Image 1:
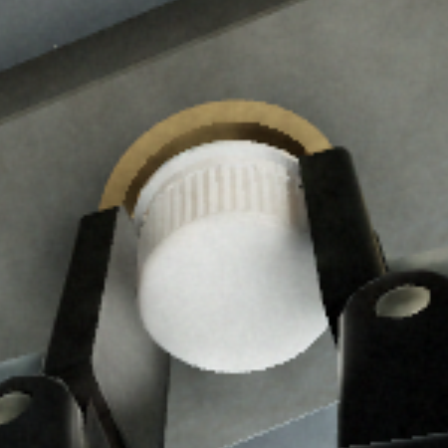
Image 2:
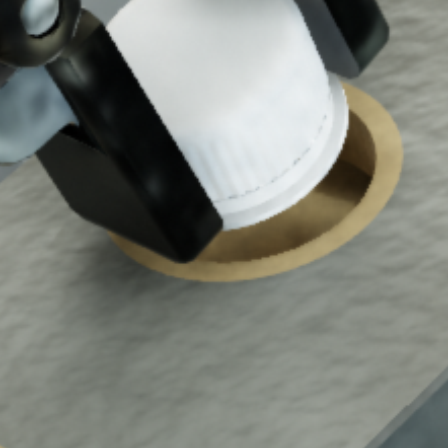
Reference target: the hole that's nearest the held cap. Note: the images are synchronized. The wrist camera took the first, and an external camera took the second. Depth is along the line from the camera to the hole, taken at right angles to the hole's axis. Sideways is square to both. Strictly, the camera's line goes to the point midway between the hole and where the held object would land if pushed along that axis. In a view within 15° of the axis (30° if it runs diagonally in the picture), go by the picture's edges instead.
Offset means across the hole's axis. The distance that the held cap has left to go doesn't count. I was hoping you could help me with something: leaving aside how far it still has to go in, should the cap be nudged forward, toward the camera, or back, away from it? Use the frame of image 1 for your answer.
back
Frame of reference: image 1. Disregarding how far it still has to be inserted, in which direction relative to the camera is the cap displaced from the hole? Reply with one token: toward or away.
toward
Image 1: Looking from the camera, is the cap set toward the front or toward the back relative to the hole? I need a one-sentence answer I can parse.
It is set toward the front.
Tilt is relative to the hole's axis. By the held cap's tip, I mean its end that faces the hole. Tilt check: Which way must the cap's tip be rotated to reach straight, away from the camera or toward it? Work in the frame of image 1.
The tip must be rotated 2° away from the camera.
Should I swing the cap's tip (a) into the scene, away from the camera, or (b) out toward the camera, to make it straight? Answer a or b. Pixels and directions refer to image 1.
a
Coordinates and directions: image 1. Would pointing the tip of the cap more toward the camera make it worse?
Yes
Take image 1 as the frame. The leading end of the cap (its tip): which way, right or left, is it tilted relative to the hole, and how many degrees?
Right, 11°
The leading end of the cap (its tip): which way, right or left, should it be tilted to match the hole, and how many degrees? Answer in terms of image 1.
Left, 11°
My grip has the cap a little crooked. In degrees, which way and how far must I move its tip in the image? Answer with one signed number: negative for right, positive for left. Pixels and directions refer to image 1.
11°
